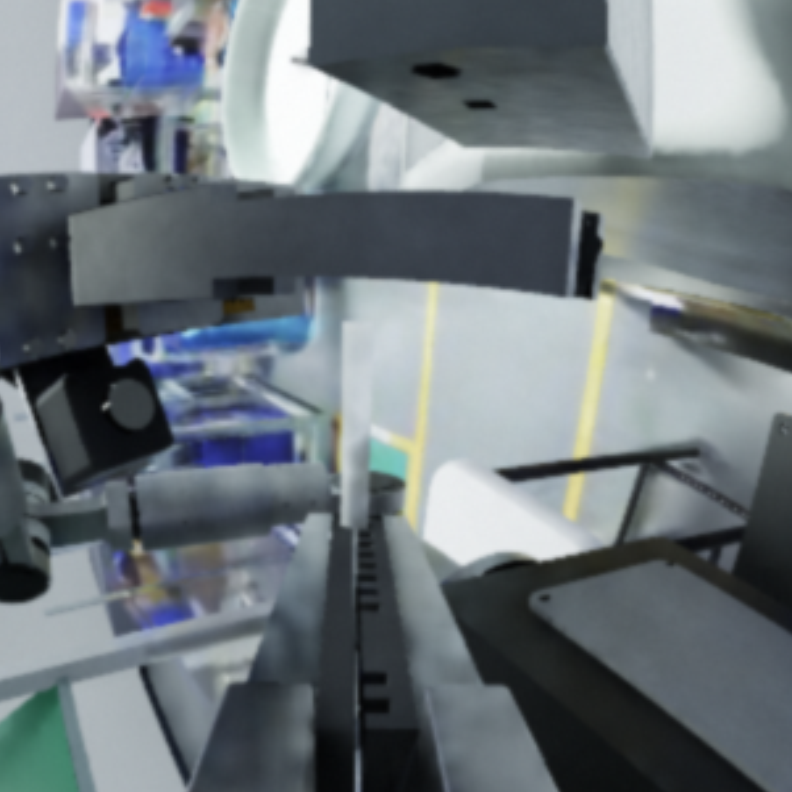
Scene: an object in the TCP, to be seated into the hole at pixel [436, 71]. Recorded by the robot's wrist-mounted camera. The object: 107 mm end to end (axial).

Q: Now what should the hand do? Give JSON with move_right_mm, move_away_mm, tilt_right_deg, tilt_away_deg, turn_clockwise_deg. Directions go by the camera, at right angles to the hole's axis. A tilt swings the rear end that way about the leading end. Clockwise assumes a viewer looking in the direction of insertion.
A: {"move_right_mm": 8.8, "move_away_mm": 0.8, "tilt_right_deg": 0, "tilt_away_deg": -2, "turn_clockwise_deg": 0}
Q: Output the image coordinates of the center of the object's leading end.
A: (358, 322)
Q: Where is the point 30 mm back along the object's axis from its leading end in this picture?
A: (354, 533)
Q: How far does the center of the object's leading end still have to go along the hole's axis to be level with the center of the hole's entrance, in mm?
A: 34.8 mm
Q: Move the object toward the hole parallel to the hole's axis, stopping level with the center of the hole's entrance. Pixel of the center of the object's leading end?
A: (363, 66)
